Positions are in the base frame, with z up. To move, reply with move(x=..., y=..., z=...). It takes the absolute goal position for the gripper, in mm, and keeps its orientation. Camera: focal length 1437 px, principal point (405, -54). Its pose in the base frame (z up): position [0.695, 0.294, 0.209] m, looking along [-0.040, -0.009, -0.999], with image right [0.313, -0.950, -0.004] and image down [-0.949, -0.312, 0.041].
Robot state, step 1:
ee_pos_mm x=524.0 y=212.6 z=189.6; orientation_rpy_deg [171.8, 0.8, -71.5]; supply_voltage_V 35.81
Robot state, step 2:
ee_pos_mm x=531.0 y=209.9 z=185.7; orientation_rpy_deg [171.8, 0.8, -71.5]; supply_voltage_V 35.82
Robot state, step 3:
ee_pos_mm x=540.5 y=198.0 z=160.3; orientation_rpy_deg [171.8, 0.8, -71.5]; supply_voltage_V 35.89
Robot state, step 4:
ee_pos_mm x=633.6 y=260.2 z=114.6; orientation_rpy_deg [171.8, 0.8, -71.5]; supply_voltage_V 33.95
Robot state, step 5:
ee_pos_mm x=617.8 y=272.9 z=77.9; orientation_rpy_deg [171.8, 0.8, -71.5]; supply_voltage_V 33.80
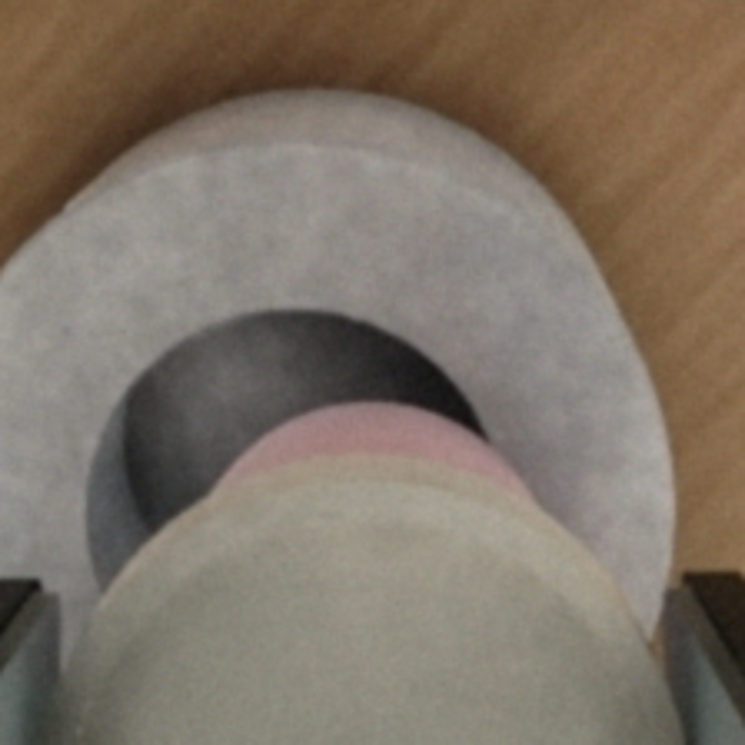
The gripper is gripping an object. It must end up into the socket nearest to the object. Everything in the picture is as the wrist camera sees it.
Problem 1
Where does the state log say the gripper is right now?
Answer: x=617.8 y=272.9 z=77.9

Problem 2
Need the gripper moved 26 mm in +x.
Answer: move(x=643.8, y=272.9, z=77.9)

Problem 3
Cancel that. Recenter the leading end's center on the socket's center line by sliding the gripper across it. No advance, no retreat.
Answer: move(x=622.6, y=284.2, z=77.9)

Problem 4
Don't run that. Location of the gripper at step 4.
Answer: x=633.6 y=260.2 z=114.6
